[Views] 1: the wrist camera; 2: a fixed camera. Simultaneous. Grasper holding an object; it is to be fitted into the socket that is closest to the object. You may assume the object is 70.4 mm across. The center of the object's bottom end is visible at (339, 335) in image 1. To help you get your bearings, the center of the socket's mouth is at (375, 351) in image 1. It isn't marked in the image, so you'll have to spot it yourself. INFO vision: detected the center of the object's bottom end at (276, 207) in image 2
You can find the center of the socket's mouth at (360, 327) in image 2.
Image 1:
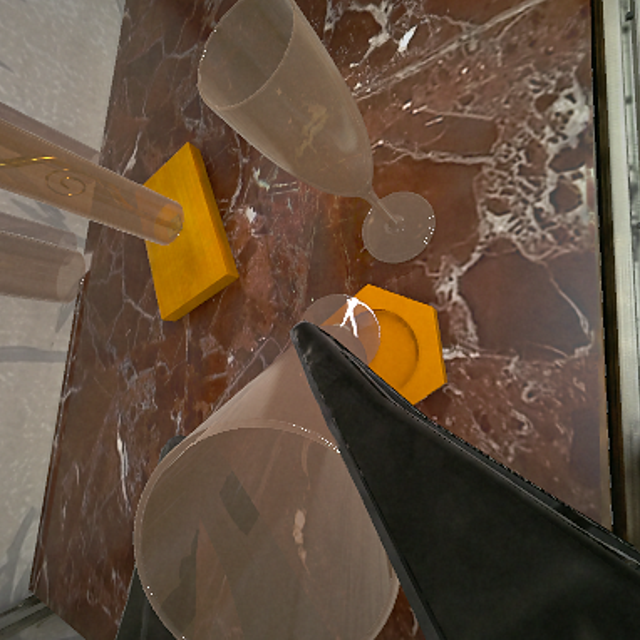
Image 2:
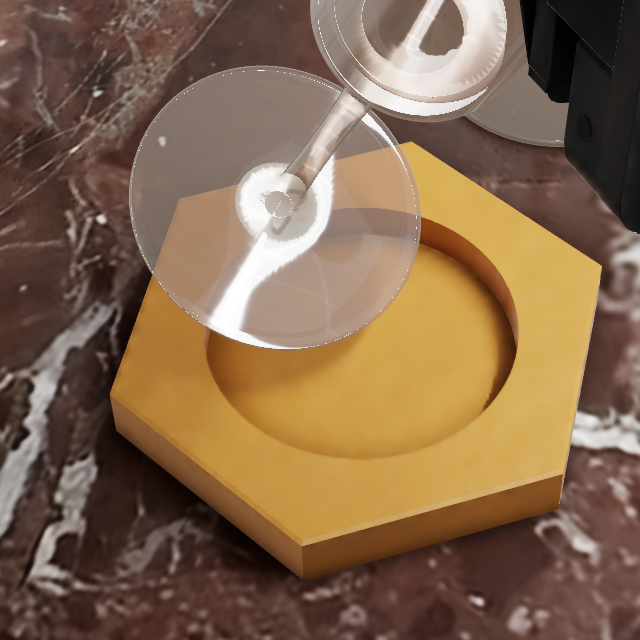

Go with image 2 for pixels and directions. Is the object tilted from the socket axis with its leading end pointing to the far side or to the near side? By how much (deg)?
Far side, 21°

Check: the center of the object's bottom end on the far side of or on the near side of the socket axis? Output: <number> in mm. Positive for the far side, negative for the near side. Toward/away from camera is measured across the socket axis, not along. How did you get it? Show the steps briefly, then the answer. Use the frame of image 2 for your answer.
Image 2: leading end at (276, 207), socket at (360, 327)
Image 1: leading end at (339, 335), socket at (375, 351)
Let g be the gap along the axis, d the offset away from image 2's camera, and s the offset to the right in image 2
s ≈ -18.7 mm
In image 2 it looks 28.6 mm out along the axis: 0.61 g + 0.8 d + 0.03 s = 28.6
In image 1 it looks -10.9 mm across the axis (down is positive): -0.89 d - 0.45 s = -10.9
Solving: g = 19.3 mm, d = 21.7 mm
So: 21.7

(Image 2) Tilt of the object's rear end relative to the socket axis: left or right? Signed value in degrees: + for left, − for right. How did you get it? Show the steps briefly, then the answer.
Leading end at (276, 207)
50 mm back along its center line: (335, 128)
If it were straight, that would be at (266, 55)
The difference has a component of 65.6 px right
At about 4.67 px/mm, that's 65.6 / 4.67 = 14.0 mm
Its rear end leans asin(14.0 / 50) = 16° that way, so its leading end points left
So: -16
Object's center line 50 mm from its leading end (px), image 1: (335, 345)
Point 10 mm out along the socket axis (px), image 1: (371, 351)
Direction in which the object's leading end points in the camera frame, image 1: [0.10, -0.06, 0.99]
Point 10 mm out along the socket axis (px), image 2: (360, 301)
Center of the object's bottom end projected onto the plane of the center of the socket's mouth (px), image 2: (279, 260)
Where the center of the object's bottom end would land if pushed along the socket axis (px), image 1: (348, 336)

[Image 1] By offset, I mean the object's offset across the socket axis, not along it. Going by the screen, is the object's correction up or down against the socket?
The correction is down on the screen.

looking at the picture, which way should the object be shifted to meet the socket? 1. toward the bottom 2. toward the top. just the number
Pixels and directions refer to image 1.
1
